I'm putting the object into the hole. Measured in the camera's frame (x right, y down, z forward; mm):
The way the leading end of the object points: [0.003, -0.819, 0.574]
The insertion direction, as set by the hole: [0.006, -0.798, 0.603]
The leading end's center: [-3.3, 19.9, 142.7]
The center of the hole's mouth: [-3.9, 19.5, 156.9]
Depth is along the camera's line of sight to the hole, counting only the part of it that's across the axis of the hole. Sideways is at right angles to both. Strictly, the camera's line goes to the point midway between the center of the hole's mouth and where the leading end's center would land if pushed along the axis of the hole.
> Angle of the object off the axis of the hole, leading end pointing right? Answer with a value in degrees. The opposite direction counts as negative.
0
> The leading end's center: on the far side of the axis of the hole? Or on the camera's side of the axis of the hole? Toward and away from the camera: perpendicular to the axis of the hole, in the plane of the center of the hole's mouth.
camera's side
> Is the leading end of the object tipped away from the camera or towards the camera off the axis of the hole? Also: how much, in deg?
2° towards
